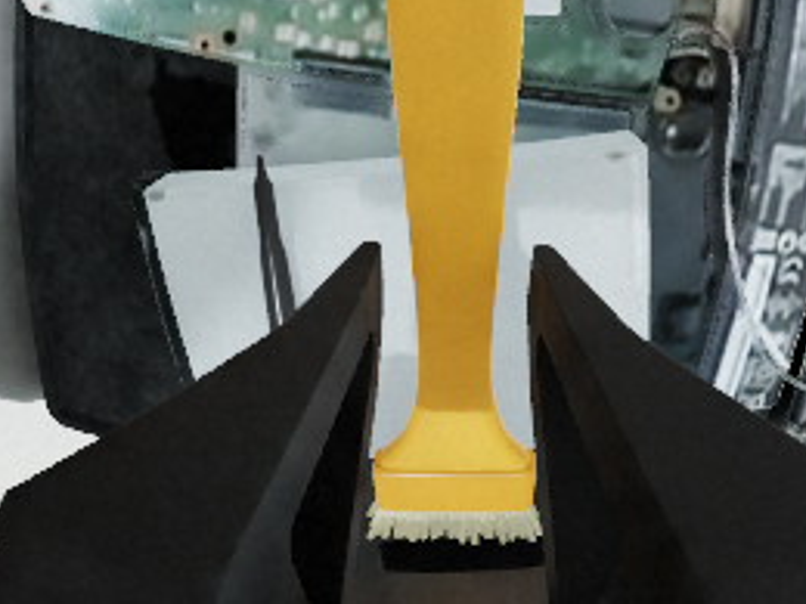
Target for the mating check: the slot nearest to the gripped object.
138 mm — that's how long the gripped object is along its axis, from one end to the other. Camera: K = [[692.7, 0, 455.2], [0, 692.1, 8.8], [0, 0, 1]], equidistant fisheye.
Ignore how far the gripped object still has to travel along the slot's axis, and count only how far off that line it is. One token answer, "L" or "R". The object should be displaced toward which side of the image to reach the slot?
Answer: R
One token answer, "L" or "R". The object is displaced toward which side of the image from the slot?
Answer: L
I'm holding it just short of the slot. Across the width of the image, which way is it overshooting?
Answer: To the left.
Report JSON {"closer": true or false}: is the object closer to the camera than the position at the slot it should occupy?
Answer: {"closer": false}
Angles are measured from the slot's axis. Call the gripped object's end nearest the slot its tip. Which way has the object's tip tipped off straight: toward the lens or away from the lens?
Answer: Away from the lens, by 10°.
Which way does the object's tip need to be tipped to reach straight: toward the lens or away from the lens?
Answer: Toward the lens, by 10°.
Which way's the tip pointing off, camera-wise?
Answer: Away from the camera.
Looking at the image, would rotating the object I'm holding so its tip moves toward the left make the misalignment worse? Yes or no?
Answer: Yes
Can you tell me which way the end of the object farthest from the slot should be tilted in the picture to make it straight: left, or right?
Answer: Left
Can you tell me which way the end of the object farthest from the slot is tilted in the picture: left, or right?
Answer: Right
